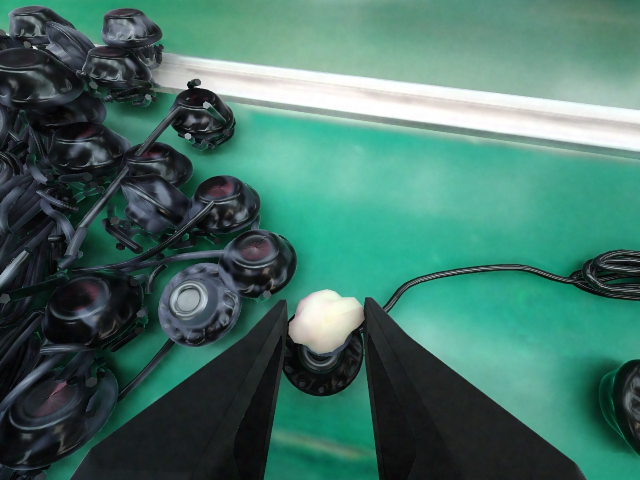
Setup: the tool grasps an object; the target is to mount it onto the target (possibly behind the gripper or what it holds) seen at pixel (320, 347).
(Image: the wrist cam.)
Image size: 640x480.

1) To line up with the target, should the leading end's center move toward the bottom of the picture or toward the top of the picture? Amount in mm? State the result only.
9.1 mm down
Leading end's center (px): (324, 325)
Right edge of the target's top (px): (341, 347)
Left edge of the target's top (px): (299, 347)
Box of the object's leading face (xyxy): [296, 297, 353, 356]
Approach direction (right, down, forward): [0.02, 0.37, 0.93]
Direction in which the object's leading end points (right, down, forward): [0.02, 0.38, 0.93]
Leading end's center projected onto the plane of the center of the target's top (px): (324, 325)
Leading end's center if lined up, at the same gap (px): (320, 347)
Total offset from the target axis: 9.3 mm
